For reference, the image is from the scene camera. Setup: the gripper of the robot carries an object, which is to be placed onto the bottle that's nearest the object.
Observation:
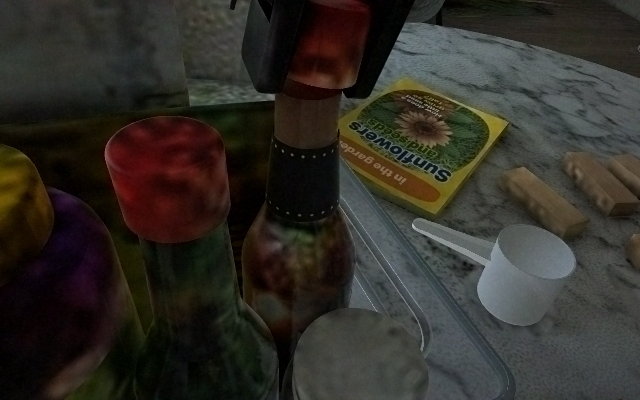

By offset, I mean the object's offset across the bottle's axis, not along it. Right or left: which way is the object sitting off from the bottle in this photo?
right
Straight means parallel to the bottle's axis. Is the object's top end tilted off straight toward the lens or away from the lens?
Away from the lens, 5.5 degrees.
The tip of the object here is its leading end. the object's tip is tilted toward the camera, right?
yes
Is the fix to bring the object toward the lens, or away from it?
Away from the lens, 3 mm.
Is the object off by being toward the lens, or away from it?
Toward the lens, 3 mm.
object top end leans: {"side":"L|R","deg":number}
{"side":"R","deg":8.8}
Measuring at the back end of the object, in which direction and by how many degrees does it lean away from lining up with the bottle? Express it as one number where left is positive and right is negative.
-8.8°
